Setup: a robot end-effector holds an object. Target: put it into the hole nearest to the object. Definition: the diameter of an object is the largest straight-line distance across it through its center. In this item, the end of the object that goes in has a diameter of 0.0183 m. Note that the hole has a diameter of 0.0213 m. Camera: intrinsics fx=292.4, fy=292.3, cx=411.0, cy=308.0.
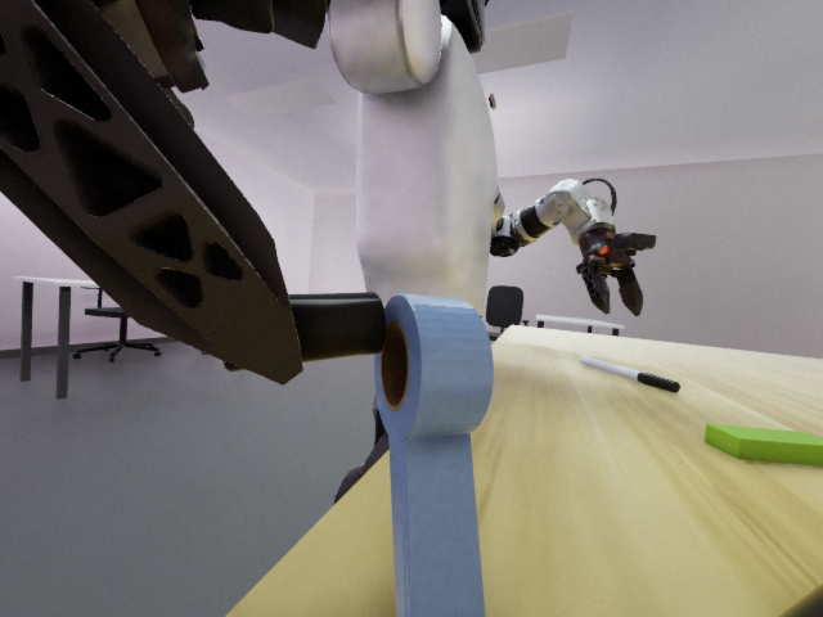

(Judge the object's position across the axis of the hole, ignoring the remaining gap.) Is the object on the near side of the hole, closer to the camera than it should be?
No
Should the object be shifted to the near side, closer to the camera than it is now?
Yes
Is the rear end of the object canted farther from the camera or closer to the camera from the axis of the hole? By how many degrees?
Closer, 1°
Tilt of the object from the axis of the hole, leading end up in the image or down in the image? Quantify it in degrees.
Up, 7°
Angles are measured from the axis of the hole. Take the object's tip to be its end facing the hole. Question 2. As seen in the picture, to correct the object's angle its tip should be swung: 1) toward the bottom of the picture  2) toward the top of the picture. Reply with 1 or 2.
1
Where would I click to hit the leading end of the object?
(376, 322)
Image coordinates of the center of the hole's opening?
(392, 364)
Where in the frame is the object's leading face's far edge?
(368, 324)
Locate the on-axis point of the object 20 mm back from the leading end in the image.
(305, 328)
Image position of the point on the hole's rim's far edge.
(381, 362)
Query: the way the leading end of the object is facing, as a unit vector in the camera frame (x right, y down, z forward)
[0.91, -0.05, 0.41]
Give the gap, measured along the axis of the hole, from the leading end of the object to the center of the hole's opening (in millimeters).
3 mm
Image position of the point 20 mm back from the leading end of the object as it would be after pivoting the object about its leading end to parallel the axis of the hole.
(305, 319)
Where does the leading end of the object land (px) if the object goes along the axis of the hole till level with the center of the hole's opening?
(385, 322)
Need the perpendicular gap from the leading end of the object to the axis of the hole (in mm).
14 mm
